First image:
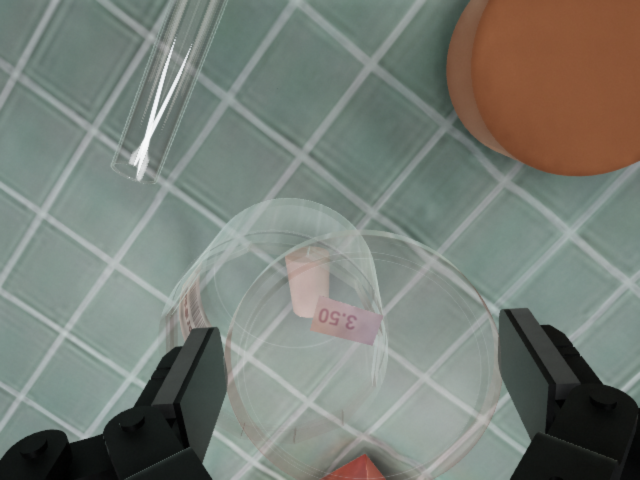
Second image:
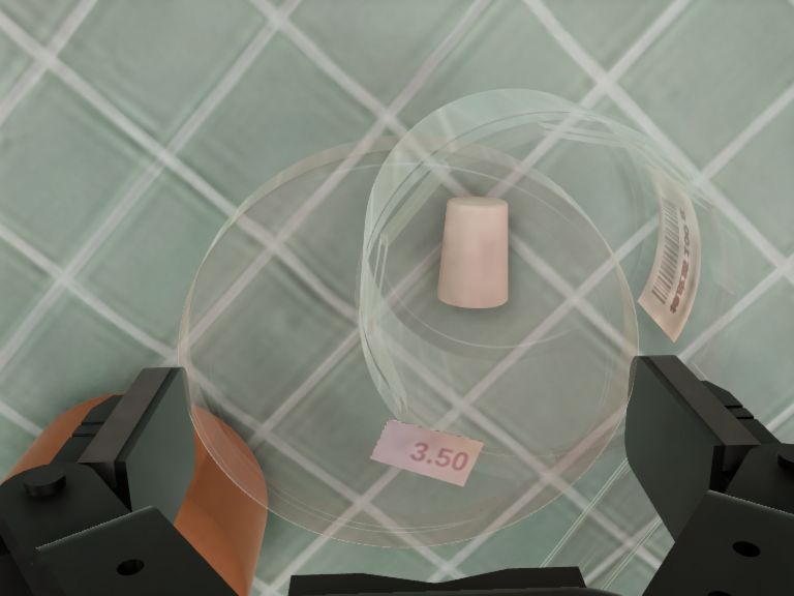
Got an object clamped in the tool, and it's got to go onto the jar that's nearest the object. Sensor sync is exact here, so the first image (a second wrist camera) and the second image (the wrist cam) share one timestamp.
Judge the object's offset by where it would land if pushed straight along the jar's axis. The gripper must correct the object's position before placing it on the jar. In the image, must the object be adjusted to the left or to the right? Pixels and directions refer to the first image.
To the left
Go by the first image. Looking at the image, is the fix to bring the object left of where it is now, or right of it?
The fix is to bring it left.
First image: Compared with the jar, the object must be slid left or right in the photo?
Left
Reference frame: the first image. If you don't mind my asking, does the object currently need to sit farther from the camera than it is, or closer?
farther
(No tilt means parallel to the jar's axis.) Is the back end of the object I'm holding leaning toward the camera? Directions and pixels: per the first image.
Yes.
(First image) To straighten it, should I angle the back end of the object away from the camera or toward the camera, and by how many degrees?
Away from the camera, 6 degrees
